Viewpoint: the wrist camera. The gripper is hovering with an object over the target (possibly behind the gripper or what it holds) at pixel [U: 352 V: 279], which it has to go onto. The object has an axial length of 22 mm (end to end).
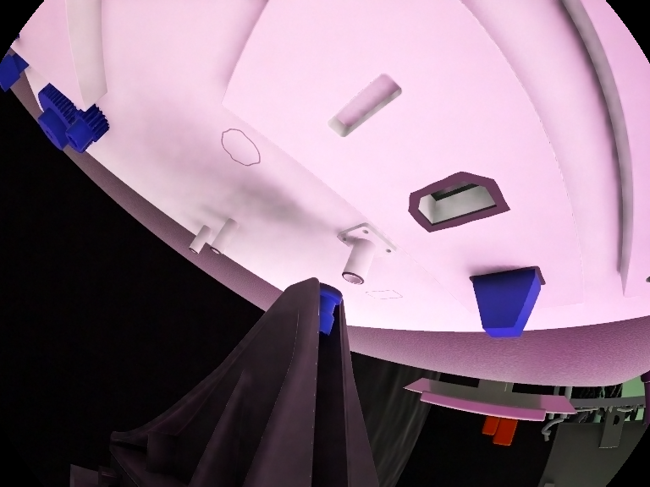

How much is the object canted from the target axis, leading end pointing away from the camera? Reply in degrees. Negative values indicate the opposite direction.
1
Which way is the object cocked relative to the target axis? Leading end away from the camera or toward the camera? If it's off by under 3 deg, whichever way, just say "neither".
neither
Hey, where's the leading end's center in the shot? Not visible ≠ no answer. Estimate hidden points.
(323,289)
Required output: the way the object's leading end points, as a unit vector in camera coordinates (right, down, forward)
[0.29, -0.84, 0.46]
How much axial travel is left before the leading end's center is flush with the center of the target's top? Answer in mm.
8 mm
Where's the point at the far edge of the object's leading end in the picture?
(322,294)
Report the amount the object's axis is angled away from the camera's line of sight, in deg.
73 deg
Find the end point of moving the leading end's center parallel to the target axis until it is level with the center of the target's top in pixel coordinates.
(332,270)
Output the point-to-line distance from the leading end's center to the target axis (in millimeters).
8 mm
